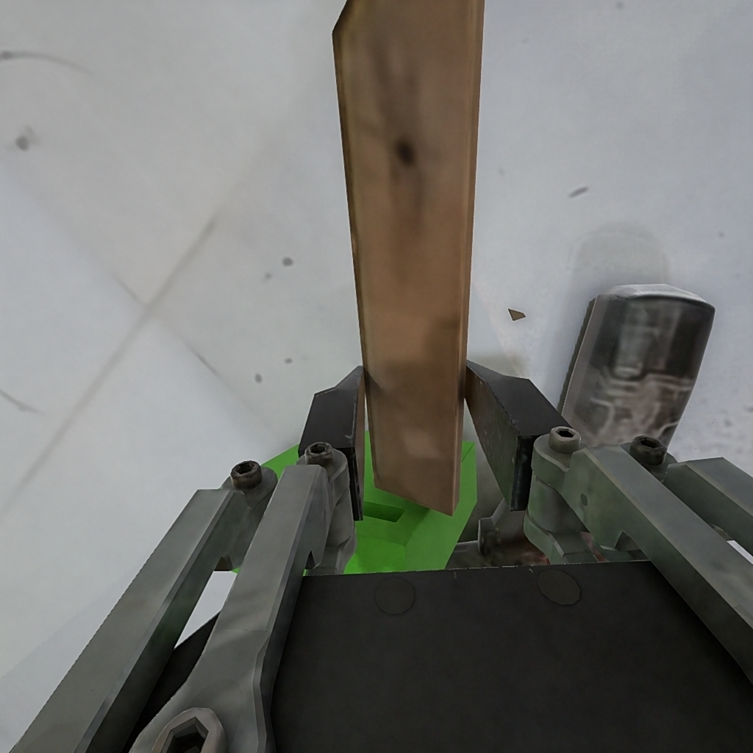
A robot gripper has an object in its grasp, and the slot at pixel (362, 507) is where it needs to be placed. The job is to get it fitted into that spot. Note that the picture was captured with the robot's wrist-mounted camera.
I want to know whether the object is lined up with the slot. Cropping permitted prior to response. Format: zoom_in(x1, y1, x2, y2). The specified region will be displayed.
zoom_in(170, 180, 630, 640)
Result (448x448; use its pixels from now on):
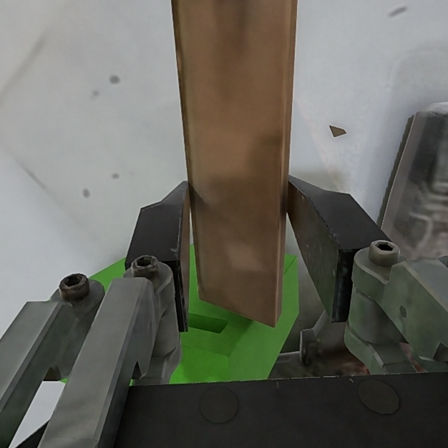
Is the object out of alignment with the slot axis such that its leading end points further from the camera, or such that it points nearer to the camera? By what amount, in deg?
Further, 17°
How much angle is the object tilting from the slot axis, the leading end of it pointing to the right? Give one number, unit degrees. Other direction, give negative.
0
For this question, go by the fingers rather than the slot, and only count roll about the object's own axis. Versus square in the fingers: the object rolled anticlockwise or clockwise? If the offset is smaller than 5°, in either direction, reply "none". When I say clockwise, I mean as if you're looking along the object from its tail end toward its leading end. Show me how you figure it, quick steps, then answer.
Across its leading end, its midline runs from x=203, y=295 to x=278, y=320
Square in the fingers, that would run from x=198, y=309 to x=279, y=304
So it's rolled about 29° clockwise
=> Clockwise
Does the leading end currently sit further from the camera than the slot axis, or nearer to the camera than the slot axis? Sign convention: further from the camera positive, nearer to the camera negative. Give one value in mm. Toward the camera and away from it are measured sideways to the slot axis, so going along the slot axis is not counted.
-2.2
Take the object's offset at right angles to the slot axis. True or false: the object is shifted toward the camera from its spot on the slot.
True
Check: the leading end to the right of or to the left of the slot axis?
Right
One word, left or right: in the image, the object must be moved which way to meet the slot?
left
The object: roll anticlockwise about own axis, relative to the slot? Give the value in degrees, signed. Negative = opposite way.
-2
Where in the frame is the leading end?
x=239, y=307
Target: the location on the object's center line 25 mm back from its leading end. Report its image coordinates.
x=238, y=259
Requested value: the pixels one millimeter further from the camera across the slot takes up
1.2
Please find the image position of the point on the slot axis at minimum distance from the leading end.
x=186, y=308
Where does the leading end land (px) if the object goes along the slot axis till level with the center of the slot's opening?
x=239, y=318
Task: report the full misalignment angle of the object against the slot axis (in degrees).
17°
